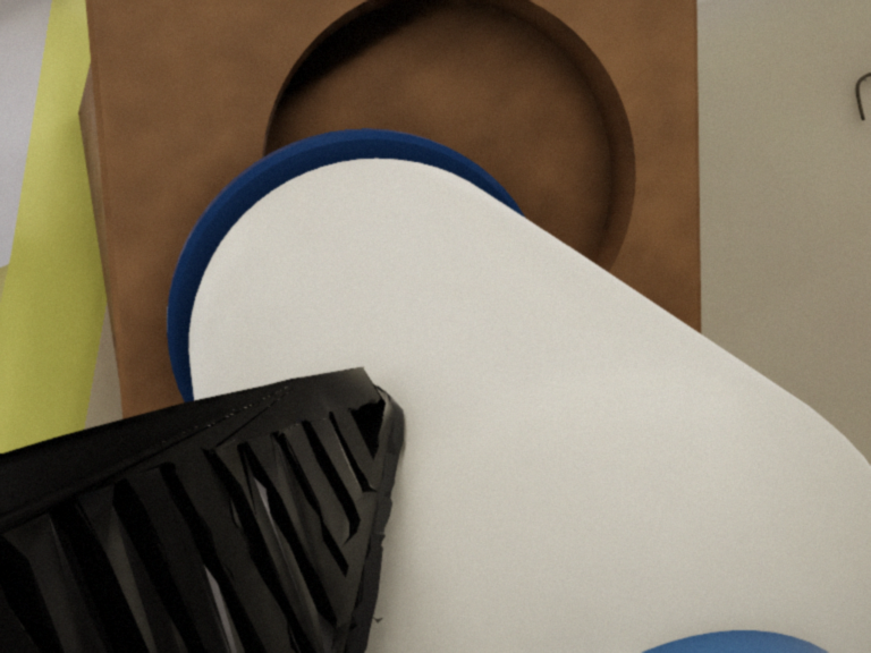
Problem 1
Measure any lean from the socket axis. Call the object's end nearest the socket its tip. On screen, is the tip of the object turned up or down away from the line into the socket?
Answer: up
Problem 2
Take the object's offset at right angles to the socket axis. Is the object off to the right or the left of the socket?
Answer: It's off to the left.
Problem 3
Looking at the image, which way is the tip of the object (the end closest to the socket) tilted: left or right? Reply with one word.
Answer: left
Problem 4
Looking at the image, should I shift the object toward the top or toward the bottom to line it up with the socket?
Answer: Shift it toward the top of the image.
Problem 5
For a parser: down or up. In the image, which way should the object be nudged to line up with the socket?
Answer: up
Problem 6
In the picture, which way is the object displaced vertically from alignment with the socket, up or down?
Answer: Down
